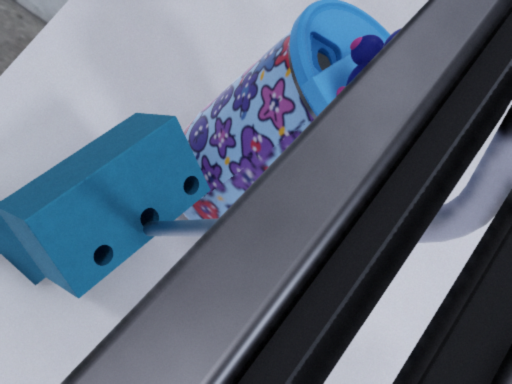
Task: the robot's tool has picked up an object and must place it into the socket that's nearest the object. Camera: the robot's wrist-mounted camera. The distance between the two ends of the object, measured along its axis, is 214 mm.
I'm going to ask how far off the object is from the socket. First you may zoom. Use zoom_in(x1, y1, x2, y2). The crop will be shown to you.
zoom_in(100, 170, 200, 270)
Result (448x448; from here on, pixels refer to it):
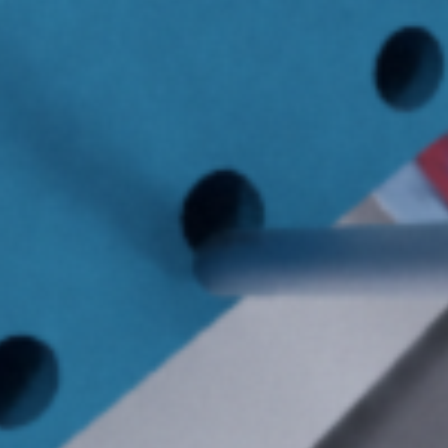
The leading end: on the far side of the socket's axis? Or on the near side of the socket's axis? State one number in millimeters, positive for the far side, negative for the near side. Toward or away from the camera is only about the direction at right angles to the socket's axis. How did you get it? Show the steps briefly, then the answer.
Leading end at [223, 264], socket at [223, 217]
Gap along the axis ≈ 5.1 mm
Pushed straight in, it lands at [194, 253]
Its miss has a component of 14.8 px to the near side
Scale that way ≈ 9.04 px/mm
Offset = 14.8 / 9.04 = 1.6 mm
So: -1.6
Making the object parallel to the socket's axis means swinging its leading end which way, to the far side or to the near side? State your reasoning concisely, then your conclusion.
Leading end at [223, 264]
30 mm back along its center line: [337, 251]
If it were straight, that would be at [419, 335]
The difference has a component of 92.1 px to the near side
At about 9.71 px/mm, that's 92.1 / 9.71 = 9.5 mm
Its rear end leans asin(9.5 / 30) = 18° that way, so its leading end points to the far side
So: near side
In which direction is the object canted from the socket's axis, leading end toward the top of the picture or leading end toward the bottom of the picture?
down
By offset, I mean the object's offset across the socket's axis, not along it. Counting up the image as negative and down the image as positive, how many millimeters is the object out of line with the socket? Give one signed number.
+4.0 mm
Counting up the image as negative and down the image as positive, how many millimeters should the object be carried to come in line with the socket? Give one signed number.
-4.0 mm
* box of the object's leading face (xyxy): [191, 231, 255, 296]
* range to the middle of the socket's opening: 23.2 cm
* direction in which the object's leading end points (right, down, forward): [-0.48, 0.09, 0.88]
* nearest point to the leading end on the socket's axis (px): [253, 227]
